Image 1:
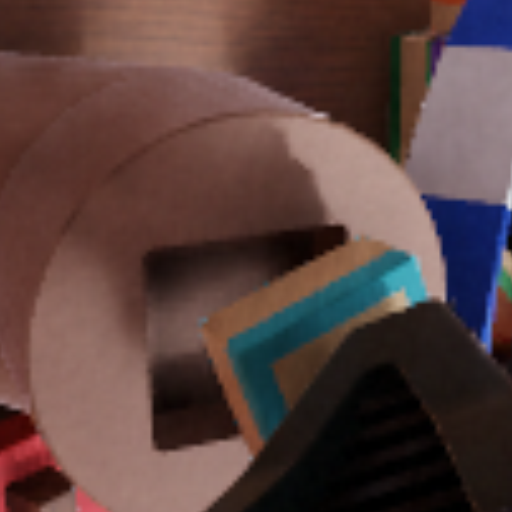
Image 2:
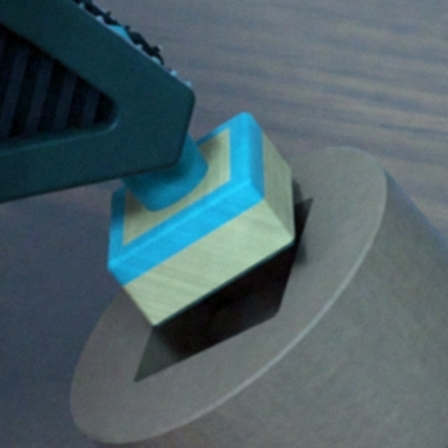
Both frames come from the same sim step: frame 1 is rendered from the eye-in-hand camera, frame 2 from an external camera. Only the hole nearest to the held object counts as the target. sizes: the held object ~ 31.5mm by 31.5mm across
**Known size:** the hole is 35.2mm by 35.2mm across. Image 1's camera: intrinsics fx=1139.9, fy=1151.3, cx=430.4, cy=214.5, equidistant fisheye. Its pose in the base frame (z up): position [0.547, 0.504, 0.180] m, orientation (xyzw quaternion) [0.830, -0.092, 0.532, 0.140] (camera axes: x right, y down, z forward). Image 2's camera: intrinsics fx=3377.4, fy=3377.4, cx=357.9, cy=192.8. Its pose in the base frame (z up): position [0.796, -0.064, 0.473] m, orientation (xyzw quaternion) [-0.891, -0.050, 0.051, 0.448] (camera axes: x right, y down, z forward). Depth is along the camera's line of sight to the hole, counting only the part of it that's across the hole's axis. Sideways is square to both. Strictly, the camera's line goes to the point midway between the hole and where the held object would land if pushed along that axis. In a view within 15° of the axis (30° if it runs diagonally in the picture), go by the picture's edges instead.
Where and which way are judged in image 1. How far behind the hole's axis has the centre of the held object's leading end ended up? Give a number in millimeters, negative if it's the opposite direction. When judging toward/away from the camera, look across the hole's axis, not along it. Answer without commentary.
6

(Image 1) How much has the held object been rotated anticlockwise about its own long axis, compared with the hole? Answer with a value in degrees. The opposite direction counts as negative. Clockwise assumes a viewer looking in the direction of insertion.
18

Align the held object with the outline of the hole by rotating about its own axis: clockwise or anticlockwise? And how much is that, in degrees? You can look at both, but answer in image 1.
clockwise, 18°

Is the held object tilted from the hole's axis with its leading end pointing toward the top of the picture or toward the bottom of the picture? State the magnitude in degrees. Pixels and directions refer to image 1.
down, 5°

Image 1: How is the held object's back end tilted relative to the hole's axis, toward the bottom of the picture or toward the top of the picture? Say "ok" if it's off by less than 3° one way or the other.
up
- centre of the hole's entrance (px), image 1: [250, 338]
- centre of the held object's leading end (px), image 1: [312, 359]
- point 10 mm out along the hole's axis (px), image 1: [274, 363]
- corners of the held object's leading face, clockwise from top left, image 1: [193, 321], [364, 229], [416, 391], [261, 485]
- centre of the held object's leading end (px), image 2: [225, 249]
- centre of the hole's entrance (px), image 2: [224, 289]
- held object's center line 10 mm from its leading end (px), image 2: [194, 209]
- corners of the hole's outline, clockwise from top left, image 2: [174, 265], [314, 195], [277, 315], [132, 384]
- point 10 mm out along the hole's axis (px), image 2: [191, 253]
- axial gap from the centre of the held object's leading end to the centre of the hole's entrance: 8 mm
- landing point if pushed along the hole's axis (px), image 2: [252, 279]
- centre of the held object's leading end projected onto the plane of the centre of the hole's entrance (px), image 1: [291, 339]

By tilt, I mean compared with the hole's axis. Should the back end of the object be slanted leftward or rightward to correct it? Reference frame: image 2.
It should be slanted leftward.

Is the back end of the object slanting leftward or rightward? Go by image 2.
It slants rightward.

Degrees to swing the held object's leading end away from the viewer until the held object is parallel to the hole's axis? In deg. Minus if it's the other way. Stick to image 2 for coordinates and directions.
2

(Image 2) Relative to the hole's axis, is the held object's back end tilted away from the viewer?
yes
